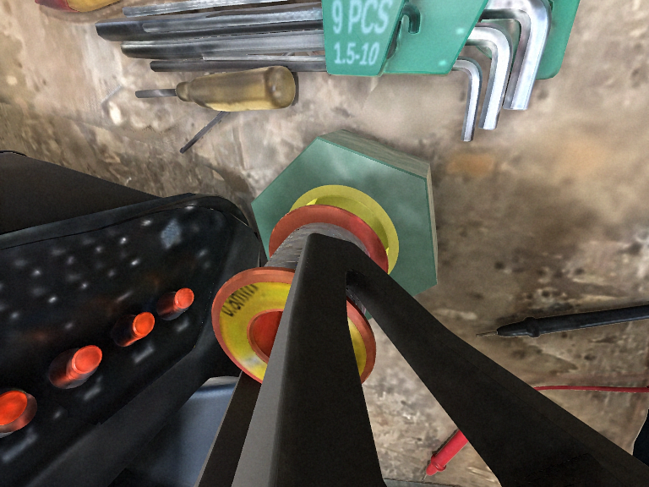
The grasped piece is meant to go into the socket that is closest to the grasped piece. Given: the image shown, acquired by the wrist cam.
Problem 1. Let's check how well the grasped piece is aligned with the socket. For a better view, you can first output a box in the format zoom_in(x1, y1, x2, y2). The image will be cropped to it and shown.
zoom_in(250, 110, 530, 390)
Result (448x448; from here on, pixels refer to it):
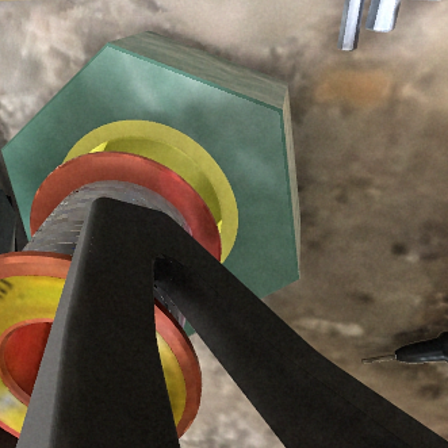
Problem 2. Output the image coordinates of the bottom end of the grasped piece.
[123, 238]
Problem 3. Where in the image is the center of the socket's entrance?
[142, 211]
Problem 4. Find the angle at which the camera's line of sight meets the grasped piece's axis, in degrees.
35.8°
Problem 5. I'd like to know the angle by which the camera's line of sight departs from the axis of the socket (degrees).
28.6°
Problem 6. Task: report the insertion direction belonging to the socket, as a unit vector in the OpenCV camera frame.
[0.32, -0.39, 0.86]
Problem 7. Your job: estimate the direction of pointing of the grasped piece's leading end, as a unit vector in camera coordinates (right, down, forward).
[0.25, -0.49, 0.83]
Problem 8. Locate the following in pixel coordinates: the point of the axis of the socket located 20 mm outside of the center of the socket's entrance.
[121, 240]
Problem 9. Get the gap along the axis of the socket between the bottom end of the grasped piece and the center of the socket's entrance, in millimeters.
32.4 mm
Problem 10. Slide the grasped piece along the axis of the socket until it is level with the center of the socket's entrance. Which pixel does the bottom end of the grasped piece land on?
[157, 190]
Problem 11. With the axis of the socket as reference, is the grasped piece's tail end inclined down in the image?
yes
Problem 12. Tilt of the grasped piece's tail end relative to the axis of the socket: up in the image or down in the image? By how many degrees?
down, 5.9°
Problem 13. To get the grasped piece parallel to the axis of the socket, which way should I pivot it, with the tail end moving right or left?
left
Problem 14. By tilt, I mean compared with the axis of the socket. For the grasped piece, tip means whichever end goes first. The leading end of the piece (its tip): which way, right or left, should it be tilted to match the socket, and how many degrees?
Right, 4.0°
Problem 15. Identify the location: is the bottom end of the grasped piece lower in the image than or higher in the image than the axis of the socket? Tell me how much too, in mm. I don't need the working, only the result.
higher, 7.5 mm
